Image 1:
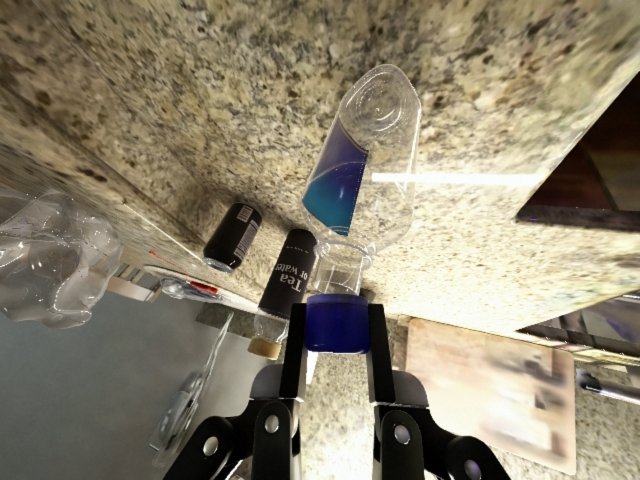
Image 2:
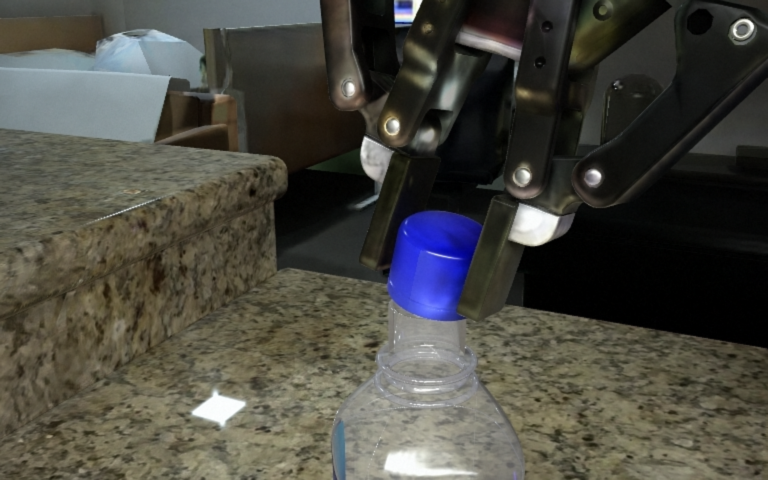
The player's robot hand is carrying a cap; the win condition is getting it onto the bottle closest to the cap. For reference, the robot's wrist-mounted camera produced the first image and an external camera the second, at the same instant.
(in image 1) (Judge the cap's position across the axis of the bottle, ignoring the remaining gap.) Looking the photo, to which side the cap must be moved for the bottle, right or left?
Left
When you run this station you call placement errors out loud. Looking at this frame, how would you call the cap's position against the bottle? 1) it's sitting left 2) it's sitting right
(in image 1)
2
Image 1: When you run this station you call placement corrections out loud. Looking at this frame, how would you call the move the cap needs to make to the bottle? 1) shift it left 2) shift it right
1
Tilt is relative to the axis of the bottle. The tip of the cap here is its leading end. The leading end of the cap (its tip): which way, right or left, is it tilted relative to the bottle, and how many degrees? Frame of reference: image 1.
Left, 13°
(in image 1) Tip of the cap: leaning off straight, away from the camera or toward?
Toward
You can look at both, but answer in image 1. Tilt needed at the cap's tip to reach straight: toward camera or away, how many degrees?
Away, 3°
